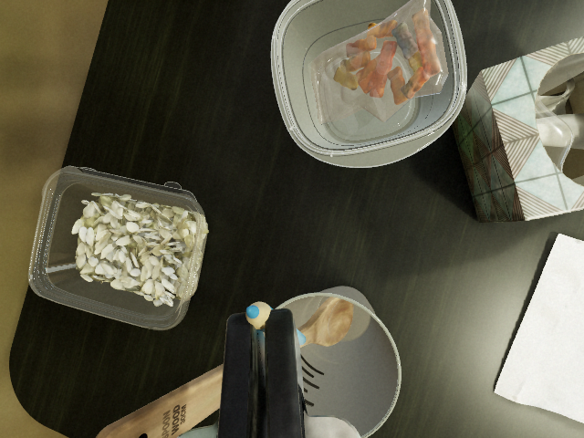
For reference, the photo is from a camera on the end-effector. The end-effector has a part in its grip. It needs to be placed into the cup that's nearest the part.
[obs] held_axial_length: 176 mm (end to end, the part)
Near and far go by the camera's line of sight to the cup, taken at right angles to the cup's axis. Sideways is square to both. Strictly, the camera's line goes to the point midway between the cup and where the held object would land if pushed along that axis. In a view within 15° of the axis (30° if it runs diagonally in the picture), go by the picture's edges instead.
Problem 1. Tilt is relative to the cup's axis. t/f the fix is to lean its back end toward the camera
false
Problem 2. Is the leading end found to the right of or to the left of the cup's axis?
left
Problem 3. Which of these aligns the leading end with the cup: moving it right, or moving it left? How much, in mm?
21.0 mm right
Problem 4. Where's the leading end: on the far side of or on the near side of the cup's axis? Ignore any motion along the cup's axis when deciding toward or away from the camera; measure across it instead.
near side
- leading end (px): (300, 339)
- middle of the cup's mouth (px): (322, 370)
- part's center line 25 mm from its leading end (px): (297, 337)
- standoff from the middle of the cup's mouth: 4.3 mm
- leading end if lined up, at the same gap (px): (321, 372)
